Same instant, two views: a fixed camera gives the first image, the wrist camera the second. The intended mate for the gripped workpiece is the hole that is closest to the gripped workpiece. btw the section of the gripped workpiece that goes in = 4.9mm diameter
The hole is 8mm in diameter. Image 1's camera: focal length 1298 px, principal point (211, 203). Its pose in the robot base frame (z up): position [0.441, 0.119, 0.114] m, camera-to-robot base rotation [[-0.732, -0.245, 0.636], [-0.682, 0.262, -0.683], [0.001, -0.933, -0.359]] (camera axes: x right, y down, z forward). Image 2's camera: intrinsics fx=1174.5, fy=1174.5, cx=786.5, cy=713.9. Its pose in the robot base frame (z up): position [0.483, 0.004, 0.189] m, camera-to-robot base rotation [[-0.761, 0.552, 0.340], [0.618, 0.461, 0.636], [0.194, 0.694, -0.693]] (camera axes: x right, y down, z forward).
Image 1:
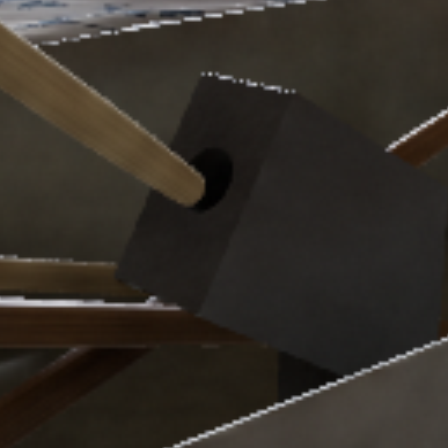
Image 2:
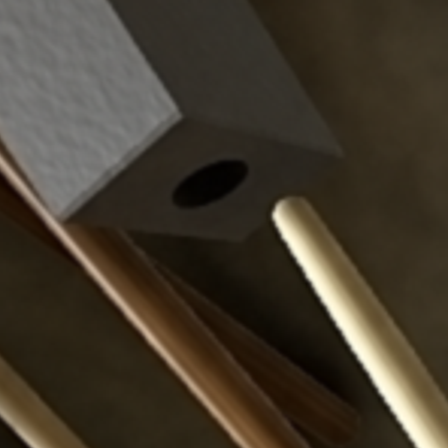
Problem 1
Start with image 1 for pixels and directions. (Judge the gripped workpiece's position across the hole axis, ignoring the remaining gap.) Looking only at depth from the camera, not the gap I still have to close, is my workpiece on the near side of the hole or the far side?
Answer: It's on the near side.
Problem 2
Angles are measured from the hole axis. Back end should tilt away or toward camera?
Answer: away
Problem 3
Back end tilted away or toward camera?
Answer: toward
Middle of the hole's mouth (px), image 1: (206, 179)
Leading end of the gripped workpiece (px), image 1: (194, 192)
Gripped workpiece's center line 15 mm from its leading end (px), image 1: (106, 130)
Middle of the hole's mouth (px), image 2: (210, 184)
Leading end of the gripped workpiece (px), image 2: (286, 205)
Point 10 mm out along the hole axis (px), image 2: (271, 277)
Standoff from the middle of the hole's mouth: 5 mm
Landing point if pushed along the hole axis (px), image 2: (257, 159)
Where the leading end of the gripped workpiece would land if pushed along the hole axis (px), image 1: (223, 207)
